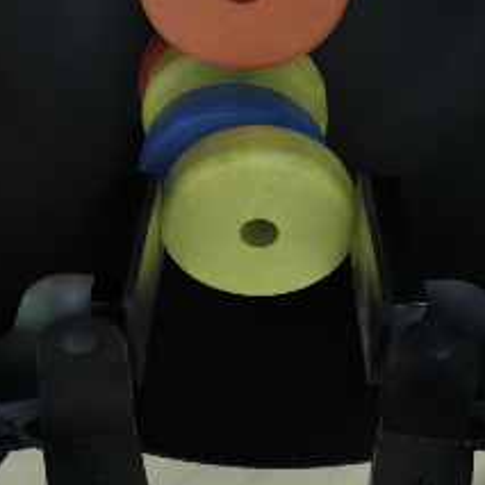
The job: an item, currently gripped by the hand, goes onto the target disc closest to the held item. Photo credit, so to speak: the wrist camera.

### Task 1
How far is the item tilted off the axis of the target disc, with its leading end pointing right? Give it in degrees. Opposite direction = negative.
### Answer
-2
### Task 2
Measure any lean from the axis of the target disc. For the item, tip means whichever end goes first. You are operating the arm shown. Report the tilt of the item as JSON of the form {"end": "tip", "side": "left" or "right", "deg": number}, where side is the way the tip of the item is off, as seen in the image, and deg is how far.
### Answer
{"end": "tip", "side": "left", "deg": 2}
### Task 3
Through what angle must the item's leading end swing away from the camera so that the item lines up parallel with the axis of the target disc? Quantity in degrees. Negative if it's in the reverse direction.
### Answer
-1
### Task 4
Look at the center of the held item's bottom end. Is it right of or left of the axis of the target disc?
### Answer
right
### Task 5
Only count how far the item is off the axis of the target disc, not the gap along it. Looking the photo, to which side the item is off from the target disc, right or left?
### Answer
Right
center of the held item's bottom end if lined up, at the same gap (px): (231,191)
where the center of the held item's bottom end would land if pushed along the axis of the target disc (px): (258,193)
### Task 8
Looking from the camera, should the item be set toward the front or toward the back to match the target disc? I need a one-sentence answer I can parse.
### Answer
It should be set toward the front.
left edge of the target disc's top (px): (137,178)
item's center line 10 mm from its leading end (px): (258,231)
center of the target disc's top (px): (232,186)
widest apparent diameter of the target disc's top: 191 px
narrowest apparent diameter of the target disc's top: 144 px
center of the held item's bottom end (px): (258,198)
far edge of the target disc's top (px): (227,254)
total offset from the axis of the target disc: 5.4 mm
